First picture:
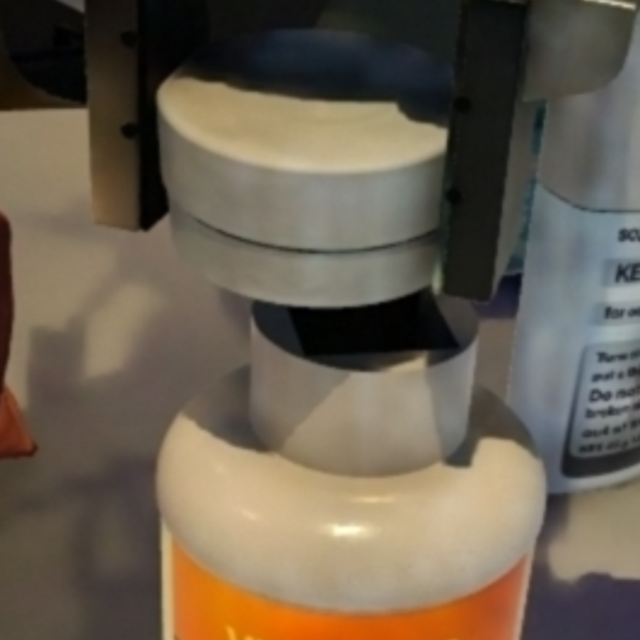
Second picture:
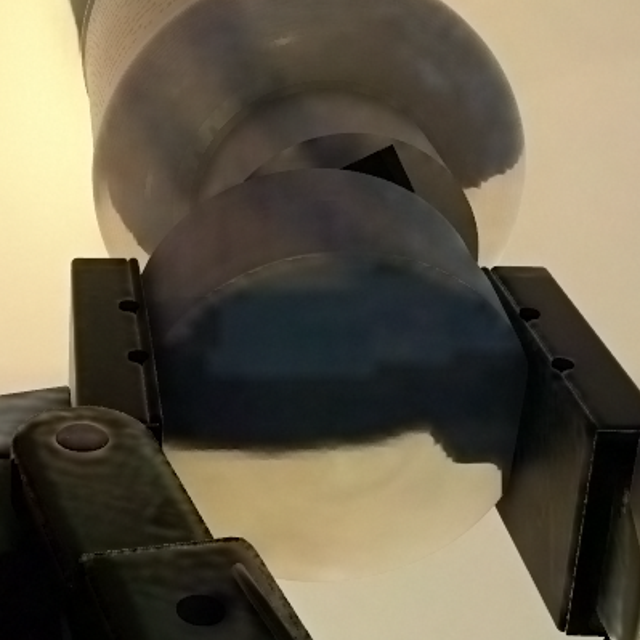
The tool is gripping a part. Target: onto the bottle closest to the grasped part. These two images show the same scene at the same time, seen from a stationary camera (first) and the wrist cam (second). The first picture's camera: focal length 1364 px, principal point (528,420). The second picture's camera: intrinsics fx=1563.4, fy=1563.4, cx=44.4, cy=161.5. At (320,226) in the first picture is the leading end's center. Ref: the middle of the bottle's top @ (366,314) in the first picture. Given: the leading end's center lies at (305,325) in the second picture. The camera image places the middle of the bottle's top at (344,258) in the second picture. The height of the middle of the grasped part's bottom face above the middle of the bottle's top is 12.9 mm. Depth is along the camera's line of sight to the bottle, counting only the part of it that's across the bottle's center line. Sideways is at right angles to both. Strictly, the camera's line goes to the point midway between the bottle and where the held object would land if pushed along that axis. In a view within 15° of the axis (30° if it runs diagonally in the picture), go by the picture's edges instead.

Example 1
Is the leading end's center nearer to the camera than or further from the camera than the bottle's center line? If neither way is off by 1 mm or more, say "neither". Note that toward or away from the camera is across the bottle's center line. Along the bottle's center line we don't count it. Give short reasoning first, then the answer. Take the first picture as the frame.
The first picture: leading end at (320,226), bottle at (366,314)
The second picture: leading end at (305,325), bottle at (344,258)
Let g be the gap along the axis, d the offset away from the first picture's camera, and s the offset to the right in the first picture
s ≈ -6.8 mm
In the first picture it looks 11.0 mm out along the axis: 0.88 g + 0.47 d + 0.01 s = 11.0
In the second picture it looks 4.9 mm out along the axis: 0.44 g - 0.88 d + 0.18 s = 4.9
Solving: g = 12.9 mm, d = -0.5 mm
=> neither

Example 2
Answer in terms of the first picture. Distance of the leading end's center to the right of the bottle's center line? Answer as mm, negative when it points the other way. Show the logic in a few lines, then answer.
Leading end at (320,226), bottle at (366,314)
Gap along the axis ≈ 12.9 mm
Pushed straight on, it lands at (316,312)
Its miss has a component of 50.4 px to the left
Scale that way ≈ 7.38 px/mm
Offset = 50.4 / 7.38 = 6.8 mm
=> -6.8

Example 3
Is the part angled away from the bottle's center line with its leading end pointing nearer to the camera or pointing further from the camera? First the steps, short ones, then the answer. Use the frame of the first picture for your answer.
If it were straight, the part would be seen about 65° from end-on
It's seen about 60° from end-on
Its tail end leans 65 - 60 = 5° nearer to the camera, so its leading end points further from the camera
=> further

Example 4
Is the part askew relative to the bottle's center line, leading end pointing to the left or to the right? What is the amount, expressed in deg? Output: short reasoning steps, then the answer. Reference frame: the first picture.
Leading end at (320,226)
10 mm back along its center line: (321,157)
If it were straight, that would be at (324,154)
The difference has a component of 2.7 px to the left
At about 7.97 px/mm, that's 2.7 / 7.97 = 0.3 mm
Its tail end leans asin(0.3 / 10) = 2° that way, so its leading end points to the right
=> 2° right
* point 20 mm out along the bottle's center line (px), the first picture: (376,178)
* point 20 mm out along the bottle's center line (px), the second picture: (379,336)
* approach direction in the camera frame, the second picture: [0.00, -0.35, 0.94]
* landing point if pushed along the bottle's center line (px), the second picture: (287,276)
